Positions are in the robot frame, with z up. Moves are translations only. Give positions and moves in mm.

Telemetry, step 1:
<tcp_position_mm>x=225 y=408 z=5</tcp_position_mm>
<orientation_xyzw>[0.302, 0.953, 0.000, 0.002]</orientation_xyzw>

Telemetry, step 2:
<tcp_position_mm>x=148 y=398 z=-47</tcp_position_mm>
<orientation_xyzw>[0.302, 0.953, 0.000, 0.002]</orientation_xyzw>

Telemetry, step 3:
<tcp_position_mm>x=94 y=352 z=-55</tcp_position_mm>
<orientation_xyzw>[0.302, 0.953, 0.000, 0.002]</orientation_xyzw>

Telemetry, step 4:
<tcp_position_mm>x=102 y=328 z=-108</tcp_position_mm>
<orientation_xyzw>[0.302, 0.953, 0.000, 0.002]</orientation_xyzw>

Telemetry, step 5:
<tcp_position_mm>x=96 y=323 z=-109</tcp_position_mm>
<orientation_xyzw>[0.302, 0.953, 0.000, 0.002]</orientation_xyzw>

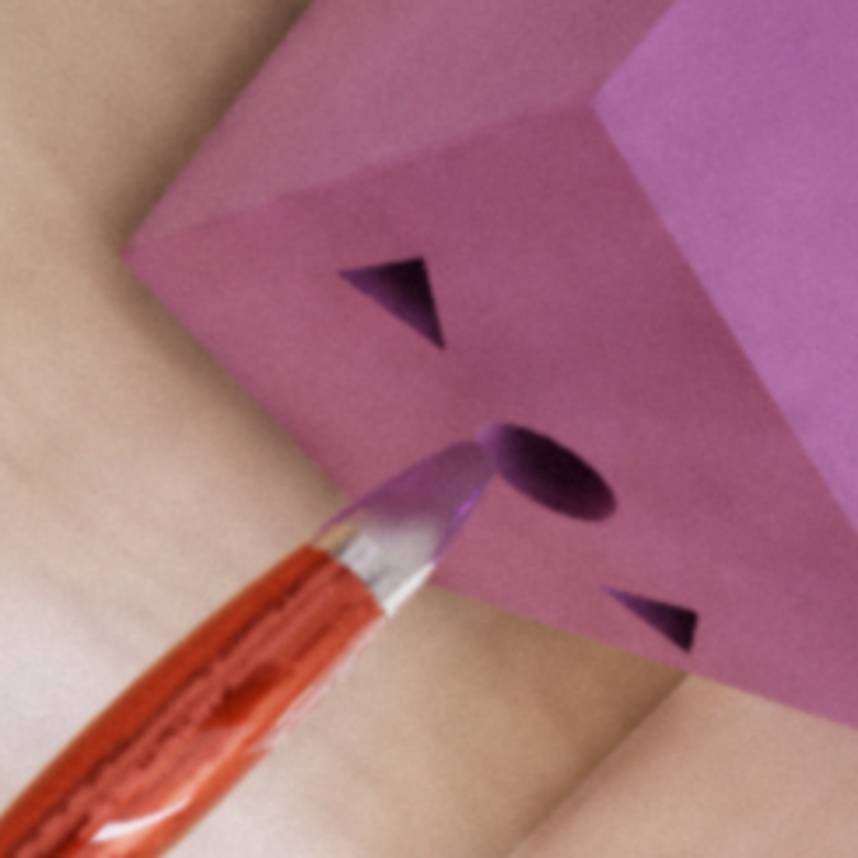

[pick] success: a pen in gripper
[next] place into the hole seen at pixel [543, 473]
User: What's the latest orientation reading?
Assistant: [0.302, 0.953, 0.000, 0.002]

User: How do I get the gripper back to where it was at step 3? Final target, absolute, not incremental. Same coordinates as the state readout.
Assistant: x=94 y=352 z=-55
